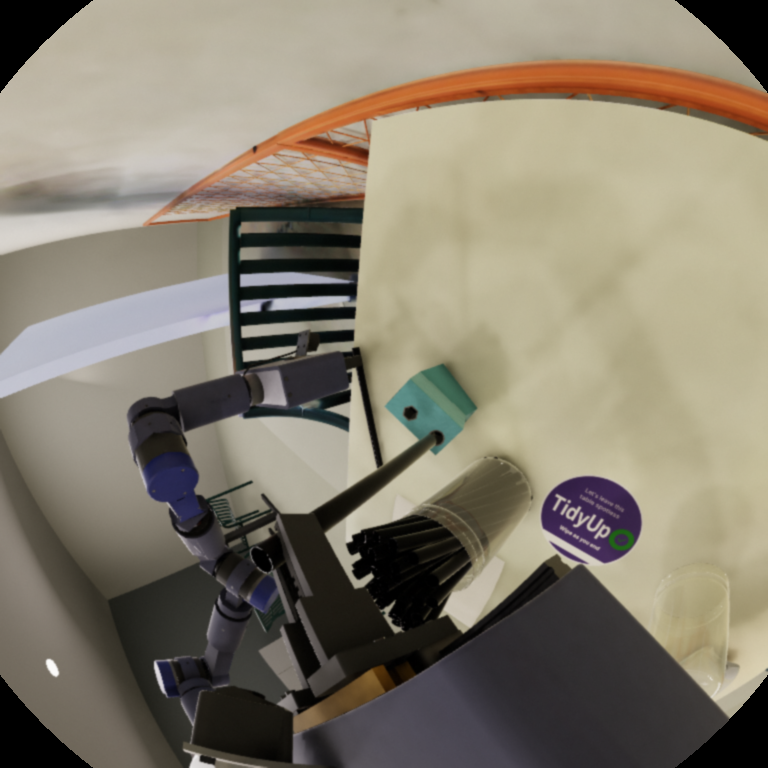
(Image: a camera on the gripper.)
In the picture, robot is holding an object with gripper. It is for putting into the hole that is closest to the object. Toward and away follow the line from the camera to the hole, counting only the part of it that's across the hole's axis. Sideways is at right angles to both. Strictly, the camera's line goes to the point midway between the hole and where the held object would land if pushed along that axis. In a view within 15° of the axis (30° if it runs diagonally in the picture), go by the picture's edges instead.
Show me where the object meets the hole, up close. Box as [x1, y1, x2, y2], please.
[390, 380, 490, 480]
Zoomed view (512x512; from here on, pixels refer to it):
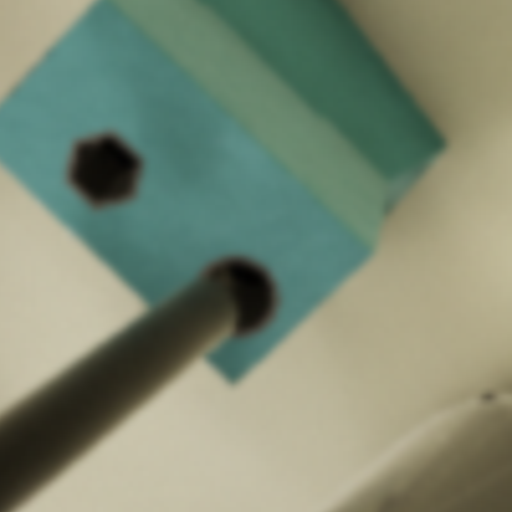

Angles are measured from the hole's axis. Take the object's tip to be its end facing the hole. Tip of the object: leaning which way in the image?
Right

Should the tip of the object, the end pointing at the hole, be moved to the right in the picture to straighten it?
No

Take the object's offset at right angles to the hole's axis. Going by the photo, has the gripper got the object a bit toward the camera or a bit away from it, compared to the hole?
A bit toward the camera, 6 mm.

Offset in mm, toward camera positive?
6 mm
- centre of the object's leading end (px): (205, 311)
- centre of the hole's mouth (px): (236, 296)
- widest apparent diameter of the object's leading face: 67 px
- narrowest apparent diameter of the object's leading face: 62 px
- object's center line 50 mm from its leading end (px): (98, 392)
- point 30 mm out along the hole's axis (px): (211, 351)
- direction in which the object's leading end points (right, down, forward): [0.43, -0.08, 0.90]

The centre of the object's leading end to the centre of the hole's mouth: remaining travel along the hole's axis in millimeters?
Hard to tell at this size: roughly 23 to 56 mm. A closer look would settle it.
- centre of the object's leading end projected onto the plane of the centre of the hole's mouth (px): (230, 258)
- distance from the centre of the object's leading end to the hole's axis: 8 mm
